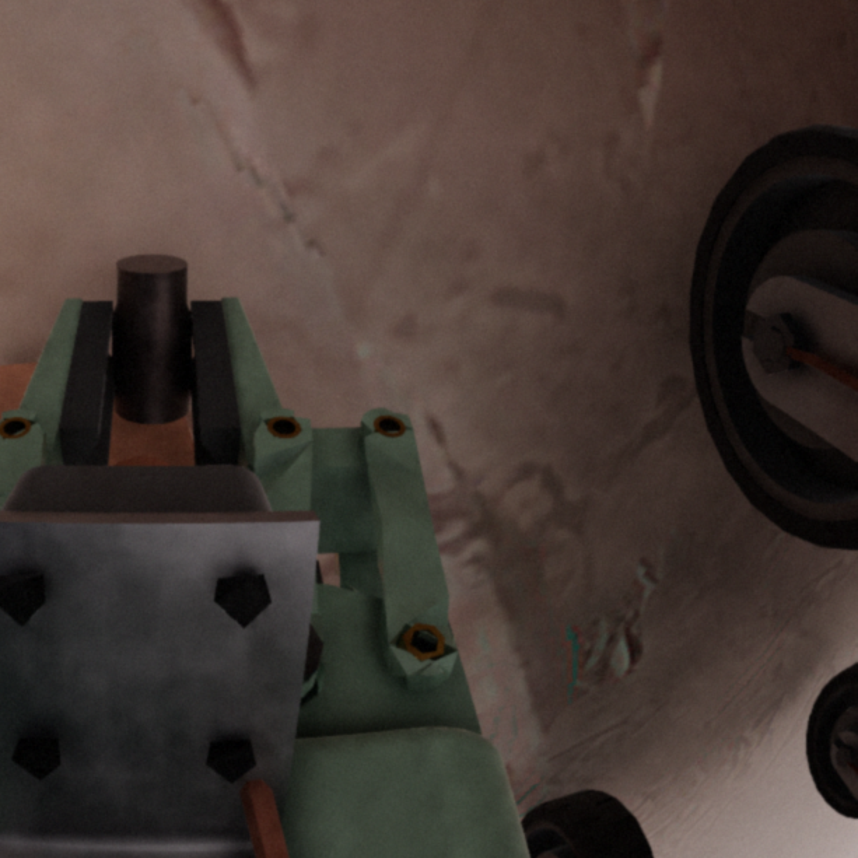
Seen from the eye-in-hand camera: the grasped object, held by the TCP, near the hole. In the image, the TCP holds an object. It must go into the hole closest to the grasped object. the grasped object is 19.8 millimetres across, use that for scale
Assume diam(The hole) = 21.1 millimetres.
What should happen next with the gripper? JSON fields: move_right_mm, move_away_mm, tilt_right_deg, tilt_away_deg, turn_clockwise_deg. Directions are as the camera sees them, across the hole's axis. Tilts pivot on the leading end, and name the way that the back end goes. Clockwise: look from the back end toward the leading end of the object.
{"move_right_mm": -2.1, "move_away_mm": -1.8, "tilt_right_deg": 1, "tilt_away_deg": -11, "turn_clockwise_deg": 0}

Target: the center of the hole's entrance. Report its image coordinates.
(142, 481)

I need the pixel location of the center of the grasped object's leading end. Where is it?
(151, 405)

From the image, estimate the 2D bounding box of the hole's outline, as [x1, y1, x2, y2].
[104, 456, 180, 509]

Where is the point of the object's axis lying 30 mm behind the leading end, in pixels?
(151, 295)

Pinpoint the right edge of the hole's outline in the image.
(180, 482)
